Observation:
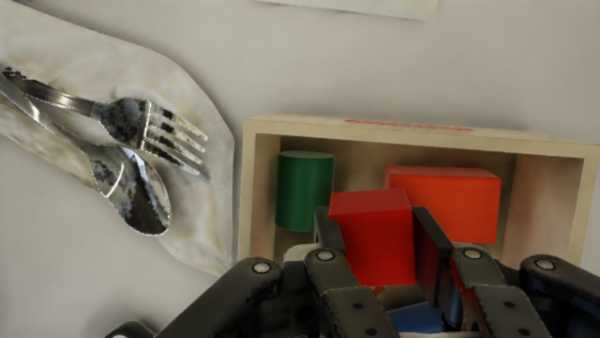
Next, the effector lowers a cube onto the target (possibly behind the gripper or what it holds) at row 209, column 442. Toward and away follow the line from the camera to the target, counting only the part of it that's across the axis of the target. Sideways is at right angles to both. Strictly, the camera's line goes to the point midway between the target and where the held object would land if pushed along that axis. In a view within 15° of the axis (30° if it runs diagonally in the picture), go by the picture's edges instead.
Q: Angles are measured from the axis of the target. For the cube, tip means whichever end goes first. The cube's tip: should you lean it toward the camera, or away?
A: away
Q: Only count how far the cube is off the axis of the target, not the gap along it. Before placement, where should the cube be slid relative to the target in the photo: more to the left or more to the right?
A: It should be slid more to the right.
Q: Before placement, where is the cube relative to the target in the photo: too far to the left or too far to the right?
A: It's too far to the left.
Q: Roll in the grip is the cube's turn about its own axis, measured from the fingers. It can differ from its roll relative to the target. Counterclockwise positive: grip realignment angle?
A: -7°
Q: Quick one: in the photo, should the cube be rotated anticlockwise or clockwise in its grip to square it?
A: It should be rotated clockwise in its grip.
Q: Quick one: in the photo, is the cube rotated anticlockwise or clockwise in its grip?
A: It's rotated anticlockwise in its grip.
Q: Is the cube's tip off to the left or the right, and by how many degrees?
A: The right, 2°
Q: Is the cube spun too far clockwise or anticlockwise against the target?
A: anticlockwise
